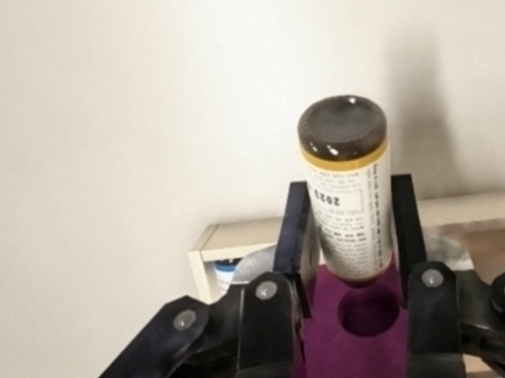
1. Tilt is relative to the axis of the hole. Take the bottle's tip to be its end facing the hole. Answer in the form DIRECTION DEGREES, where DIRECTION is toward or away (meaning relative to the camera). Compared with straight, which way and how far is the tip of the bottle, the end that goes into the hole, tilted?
away 11
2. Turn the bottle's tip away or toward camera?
toward
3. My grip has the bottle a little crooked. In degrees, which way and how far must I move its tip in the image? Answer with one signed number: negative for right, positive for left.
-2°
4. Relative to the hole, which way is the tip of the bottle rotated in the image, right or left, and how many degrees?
Left, 2 degrees
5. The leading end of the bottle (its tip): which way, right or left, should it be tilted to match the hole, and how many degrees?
Right, 2°
